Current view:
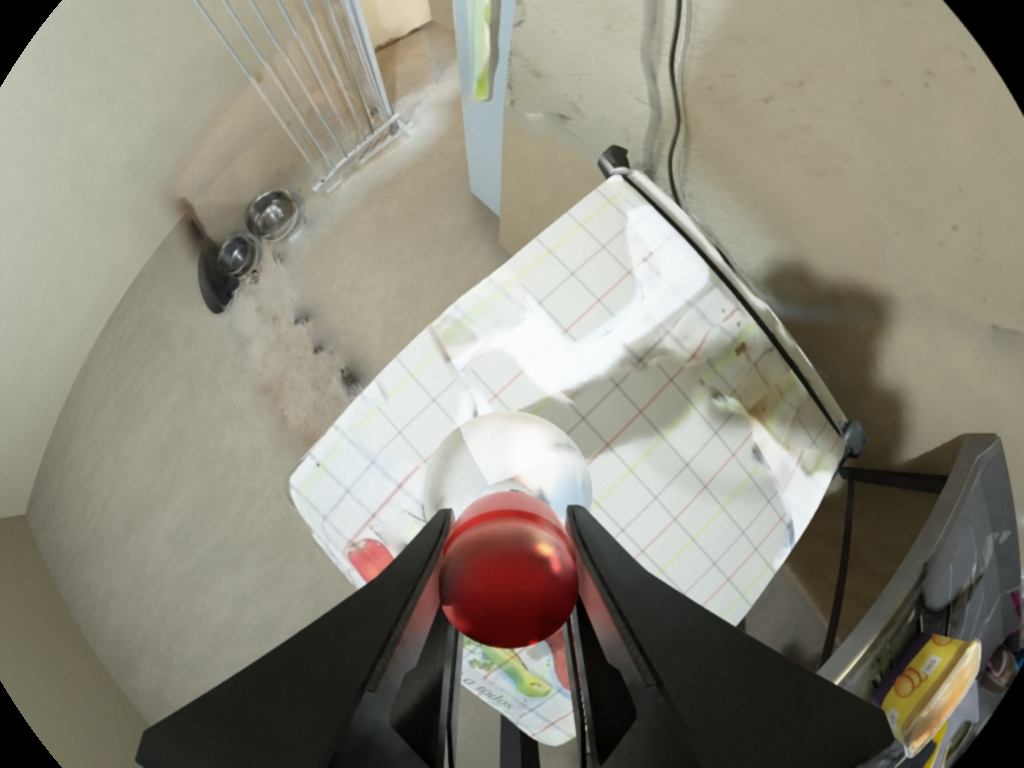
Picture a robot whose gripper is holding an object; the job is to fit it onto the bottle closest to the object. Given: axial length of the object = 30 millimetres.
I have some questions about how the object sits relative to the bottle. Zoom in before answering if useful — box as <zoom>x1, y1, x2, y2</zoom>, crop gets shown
<zoom>390, 450, 600, 660</zoom>
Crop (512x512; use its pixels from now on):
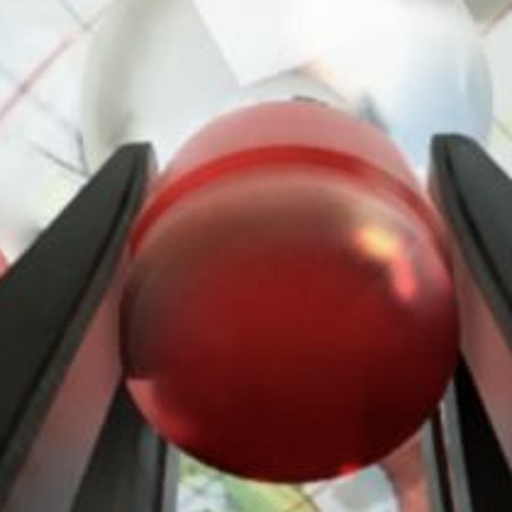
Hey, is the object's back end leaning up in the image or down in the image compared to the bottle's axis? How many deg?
0°
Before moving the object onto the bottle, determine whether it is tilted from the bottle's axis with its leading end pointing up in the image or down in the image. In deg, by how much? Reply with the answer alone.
0°
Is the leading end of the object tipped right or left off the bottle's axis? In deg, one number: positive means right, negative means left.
0
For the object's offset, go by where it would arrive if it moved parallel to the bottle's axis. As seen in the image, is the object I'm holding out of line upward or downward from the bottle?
upward
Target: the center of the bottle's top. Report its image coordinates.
(287, 179)
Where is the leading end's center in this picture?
(289, 231)
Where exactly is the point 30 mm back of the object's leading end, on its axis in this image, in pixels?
(289, 354)
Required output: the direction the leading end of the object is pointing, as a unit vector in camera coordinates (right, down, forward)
[-0.01, 0.08, 1.00]
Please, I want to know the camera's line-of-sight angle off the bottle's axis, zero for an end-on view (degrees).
15°
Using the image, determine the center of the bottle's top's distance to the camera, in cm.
12.8 cm
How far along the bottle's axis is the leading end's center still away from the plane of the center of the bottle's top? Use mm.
26.5 mm
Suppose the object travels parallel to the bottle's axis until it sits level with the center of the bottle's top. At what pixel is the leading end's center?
(289, 167)
